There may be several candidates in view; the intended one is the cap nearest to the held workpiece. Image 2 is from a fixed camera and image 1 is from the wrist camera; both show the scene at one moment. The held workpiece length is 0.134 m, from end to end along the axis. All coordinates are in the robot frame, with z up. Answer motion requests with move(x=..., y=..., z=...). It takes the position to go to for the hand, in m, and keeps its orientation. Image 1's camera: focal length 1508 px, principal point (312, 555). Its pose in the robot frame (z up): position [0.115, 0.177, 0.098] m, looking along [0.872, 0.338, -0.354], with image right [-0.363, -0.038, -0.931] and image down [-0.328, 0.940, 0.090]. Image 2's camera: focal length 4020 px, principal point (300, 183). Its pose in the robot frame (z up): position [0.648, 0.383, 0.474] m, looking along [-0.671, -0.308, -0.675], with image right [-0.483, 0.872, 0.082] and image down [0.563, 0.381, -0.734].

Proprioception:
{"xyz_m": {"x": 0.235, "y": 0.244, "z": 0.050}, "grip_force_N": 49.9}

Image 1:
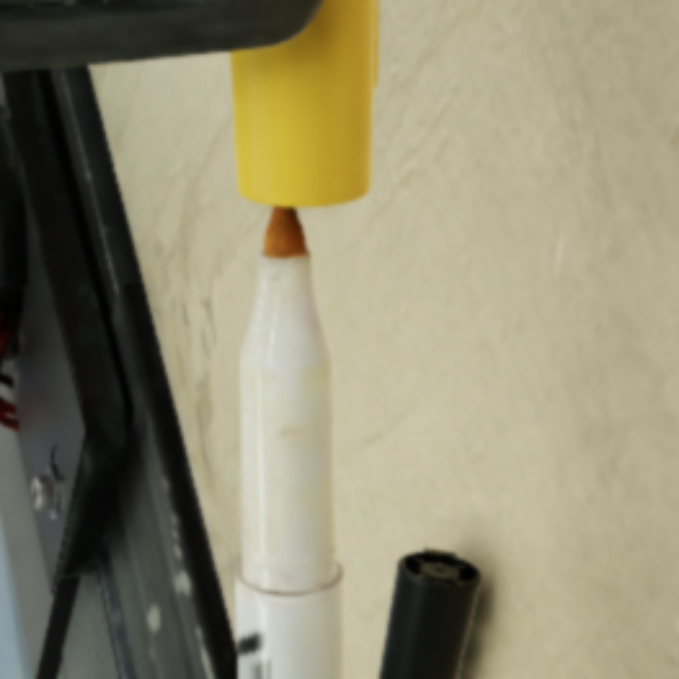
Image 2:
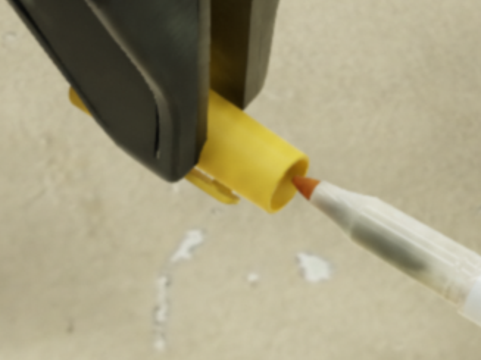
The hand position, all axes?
{"x": 0.235, "y": 0.244, "z": 0.050}

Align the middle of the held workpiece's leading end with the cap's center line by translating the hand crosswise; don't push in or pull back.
move(x=0.235, y=0.244, z=0.048)
